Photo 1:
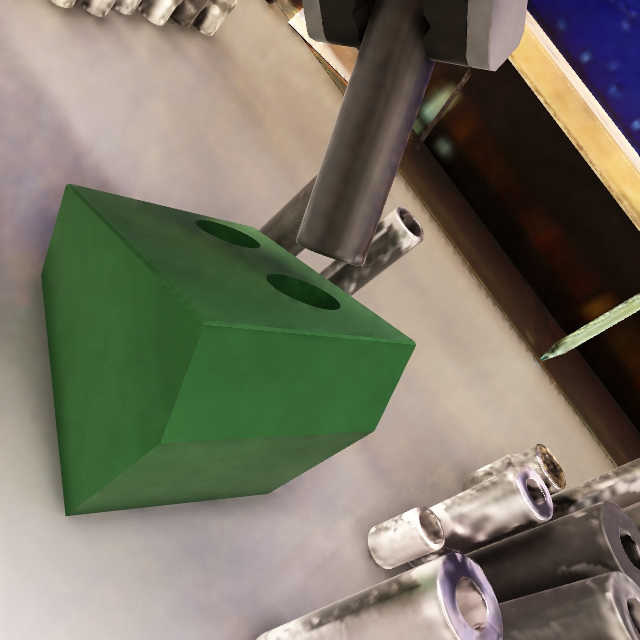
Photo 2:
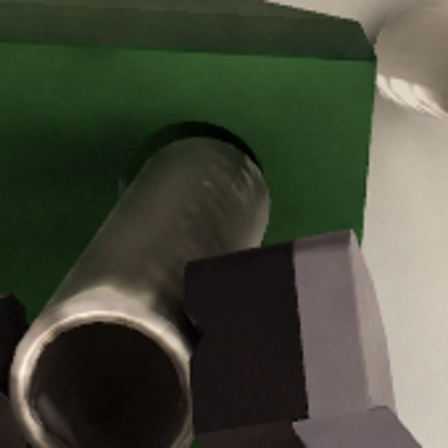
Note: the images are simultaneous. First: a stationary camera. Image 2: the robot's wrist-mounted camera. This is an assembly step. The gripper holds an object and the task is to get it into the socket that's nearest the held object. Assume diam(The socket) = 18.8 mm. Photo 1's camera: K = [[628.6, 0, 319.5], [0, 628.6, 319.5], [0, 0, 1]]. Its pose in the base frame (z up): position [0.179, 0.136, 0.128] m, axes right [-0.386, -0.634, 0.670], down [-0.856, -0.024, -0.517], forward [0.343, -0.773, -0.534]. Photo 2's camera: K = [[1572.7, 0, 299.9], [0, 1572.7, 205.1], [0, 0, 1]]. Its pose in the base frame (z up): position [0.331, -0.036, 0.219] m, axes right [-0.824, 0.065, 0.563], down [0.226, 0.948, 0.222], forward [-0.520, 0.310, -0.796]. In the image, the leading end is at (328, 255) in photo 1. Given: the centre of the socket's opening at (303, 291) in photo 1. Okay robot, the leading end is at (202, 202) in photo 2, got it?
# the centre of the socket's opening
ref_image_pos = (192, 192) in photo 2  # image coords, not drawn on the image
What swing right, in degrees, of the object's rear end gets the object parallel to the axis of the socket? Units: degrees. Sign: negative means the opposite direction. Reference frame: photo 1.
4

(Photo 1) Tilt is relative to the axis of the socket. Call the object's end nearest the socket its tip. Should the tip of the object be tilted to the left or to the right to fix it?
The tip should be tilted to the left.

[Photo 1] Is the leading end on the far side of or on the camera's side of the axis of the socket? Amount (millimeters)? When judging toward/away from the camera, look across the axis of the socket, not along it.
0.6 mm to the far side

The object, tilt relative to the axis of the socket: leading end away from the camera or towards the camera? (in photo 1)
towards

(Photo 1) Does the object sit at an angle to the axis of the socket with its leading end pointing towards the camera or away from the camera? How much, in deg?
7 degrees towards
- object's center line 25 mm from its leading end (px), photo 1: (365, 150)
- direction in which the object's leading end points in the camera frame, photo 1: [-0.32, 0.93, 0.16]
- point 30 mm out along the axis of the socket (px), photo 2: (191, 273)
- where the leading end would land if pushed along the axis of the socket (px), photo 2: (201, 178)
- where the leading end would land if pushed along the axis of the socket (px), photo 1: (312, 294)
